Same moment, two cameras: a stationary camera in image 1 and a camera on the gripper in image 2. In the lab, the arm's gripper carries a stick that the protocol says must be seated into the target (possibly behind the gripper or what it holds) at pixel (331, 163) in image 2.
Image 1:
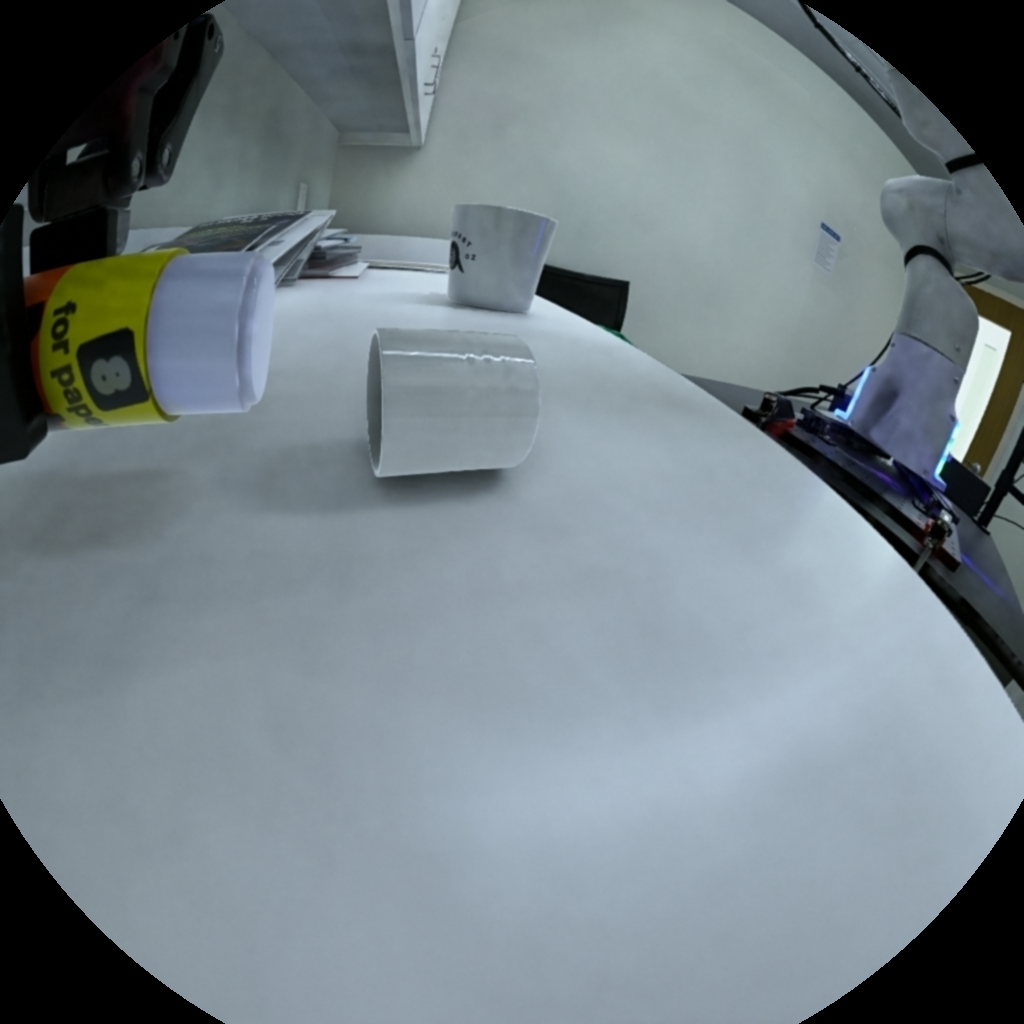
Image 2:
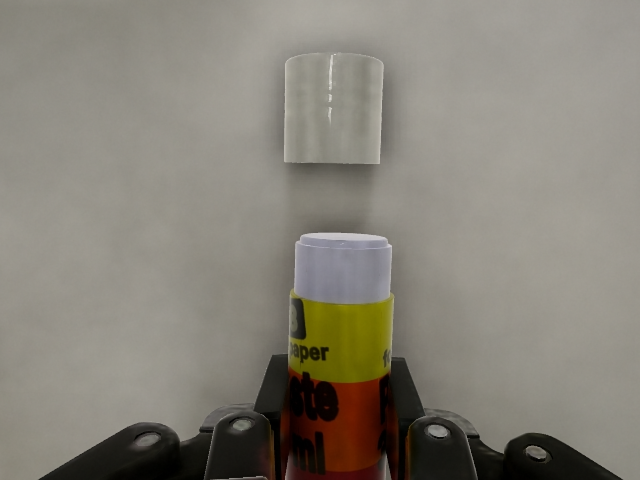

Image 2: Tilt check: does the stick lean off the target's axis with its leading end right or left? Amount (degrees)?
0 degrees
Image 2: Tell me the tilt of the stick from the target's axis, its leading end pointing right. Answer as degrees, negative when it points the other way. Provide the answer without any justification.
0
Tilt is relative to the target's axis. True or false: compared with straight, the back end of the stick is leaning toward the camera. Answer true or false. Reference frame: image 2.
true
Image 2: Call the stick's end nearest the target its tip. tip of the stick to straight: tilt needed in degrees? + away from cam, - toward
-4°
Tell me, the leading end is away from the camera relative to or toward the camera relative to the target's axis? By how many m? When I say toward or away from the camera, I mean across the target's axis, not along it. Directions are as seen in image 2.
toward, 0.0157 m
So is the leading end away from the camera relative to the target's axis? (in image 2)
no
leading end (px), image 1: x=264, y=331
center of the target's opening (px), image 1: x=373, y=402
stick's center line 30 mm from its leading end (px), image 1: x=110, y=341
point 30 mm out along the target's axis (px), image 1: x=222, y=414
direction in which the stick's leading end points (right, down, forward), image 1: [0.89, -0.03, 0.46]
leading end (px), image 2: x=343, y=236
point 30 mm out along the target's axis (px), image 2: x=329, y=259
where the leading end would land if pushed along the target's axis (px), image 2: x=346, y=163
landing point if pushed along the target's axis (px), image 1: x=379, y=326
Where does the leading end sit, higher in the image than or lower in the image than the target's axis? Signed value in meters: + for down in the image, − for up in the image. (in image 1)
-0.0139
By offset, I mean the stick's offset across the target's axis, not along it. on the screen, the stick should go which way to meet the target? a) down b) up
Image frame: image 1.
a
